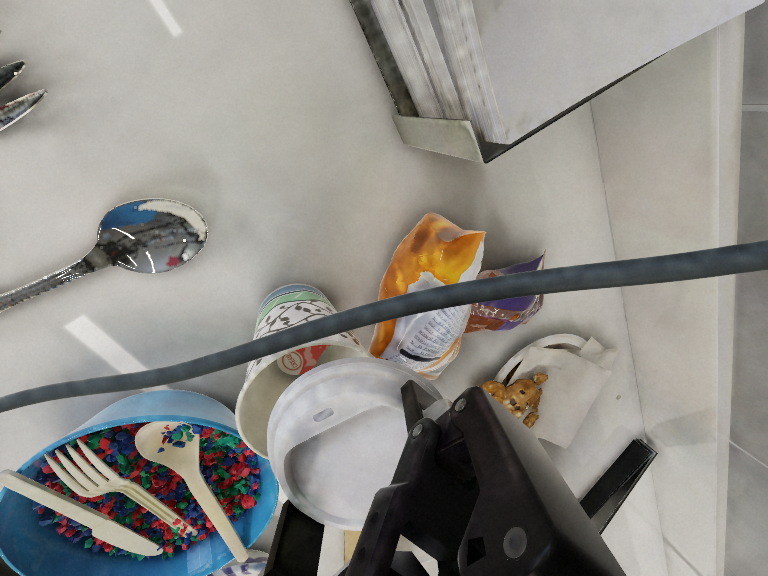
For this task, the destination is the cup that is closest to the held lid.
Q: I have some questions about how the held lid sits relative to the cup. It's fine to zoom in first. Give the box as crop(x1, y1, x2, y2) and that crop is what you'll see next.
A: crop(140, 180, 520, 560)
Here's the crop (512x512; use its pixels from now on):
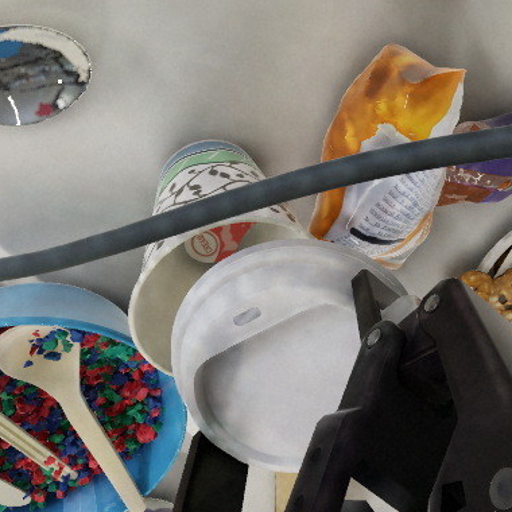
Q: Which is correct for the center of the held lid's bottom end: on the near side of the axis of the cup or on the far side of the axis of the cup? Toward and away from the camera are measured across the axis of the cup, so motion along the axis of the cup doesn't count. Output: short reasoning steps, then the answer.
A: Leading end at [298, 351], cup at [238, 306]
Gap along the axis ≈ 40.0 mm
Pushed straight on, it lands at [273, 282]
Its miss has a component of 11.0 px to the near side
Scale that way ≈ 1.78 px/mm
Offset = 11.0 / 1.78 = 6.2 mm
=> near side
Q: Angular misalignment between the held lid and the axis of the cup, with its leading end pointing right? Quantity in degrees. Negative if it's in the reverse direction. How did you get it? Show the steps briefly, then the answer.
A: Leading end at [298, 351]
10 mm back along its center line: [297, 371]
If it were straight, that would be at [305, 373]
The difference has a component of 7.4 px left
At about 2.93 px/mm, that's 7.4 / 2.93 = 2.5 mm
Its back end leans asin(2.5 / 10) = 14° that way, so its leading end points right
=> 14
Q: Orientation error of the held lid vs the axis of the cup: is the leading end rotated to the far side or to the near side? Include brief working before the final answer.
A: If it were straight, the held lid would be seen about 49° from end-on
It's seen about 39° from end-on
Its back end leans 49 - 39 = 10° to the near side, so its leading end points to the far side
=> far side
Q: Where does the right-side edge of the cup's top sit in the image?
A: [335, 271]
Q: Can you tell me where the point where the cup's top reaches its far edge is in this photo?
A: [261, 375]
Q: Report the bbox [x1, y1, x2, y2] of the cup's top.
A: [129, 217, 336, 384]
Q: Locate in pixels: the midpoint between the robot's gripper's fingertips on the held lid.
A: [297, 352]
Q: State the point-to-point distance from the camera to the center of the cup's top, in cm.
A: 23.7 cm
